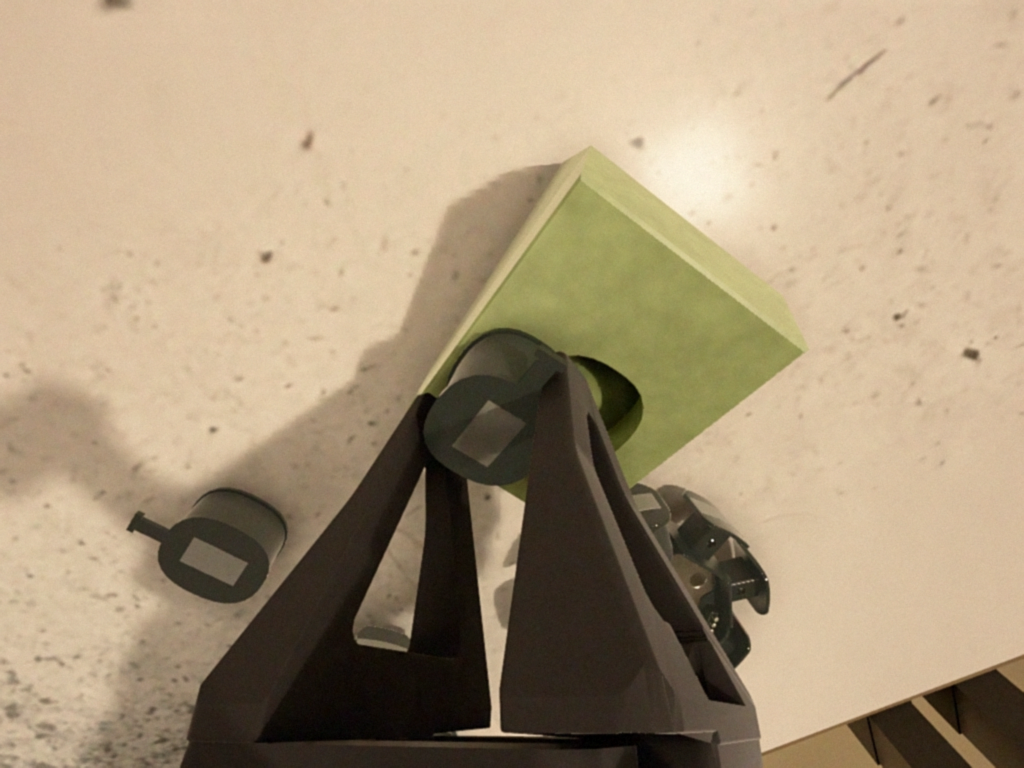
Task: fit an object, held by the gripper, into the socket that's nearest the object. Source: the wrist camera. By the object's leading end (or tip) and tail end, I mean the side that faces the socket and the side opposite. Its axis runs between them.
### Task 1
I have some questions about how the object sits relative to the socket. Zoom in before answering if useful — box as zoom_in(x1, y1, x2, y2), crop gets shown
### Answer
zoom_in(350, 110, 850, 610)
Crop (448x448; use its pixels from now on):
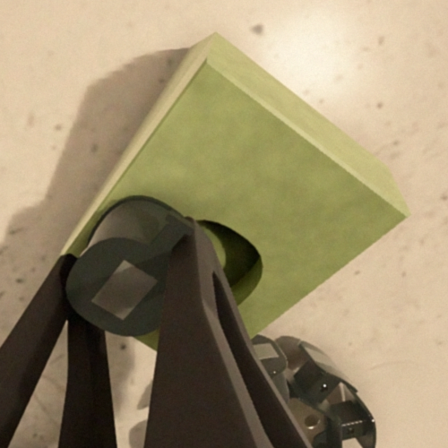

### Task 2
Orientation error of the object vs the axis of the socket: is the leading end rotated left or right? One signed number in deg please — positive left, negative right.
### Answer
-1

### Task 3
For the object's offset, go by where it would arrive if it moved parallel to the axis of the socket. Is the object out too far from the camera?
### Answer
No

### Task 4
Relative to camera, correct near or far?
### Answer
Far

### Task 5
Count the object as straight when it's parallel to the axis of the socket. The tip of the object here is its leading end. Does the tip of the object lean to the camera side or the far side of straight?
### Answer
It leans to the camera side, by 2°.

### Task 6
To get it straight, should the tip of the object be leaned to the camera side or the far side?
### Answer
Lean it 2° to the far side.

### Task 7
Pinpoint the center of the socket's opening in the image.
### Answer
[199, 274]

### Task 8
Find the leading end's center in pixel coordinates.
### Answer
[140, 245]

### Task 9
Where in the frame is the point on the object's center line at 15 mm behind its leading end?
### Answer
[128, 278]

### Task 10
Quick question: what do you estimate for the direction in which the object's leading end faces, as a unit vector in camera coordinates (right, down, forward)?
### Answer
[0.21, -0.58, 0.79]

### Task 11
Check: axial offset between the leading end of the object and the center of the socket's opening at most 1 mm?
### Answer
Yes

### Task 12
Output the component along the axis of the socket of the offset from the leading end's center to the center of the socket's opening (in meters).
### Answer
0.000

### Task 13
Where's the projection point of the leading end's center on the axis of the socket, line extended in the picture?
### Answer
[198, 275]

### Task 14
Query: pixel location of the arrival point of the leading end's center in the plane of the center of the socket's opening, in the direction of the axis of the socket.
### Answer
[140, 244]
